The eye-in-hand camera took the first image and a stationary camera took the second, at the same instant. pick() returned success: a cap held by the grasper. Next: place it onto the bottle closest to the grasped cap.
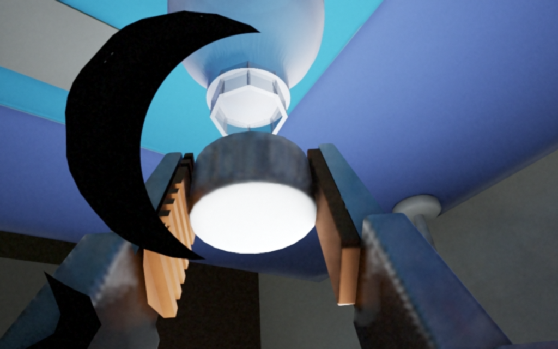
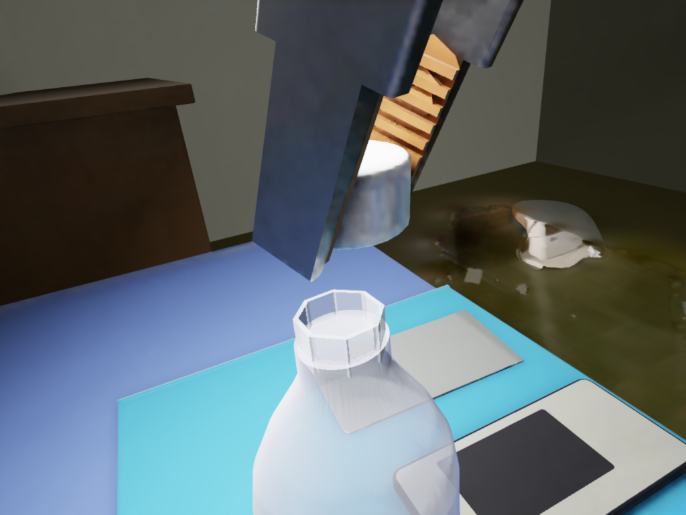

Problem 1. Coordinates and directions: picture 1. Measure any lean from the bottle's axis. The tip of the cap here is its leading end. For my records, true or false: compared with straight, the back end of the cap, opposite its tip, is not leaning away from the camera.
True

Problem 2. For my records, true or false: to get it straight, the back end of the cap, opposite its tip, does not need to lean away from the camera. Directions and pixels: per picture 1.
False

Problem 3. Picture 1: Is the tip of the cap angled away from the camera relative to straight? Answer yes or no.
yes

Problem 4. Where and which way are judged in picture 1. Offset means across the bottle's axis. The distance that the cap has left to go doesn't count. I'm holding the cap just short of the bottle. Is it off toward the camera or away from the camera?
It's off toward the camera.

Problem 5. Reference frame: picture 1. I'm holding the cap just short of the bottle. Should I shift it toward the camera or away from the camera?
I should shift it away from the camera.

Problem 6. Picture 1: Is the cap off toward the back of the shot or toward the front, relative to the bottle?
Toward the front
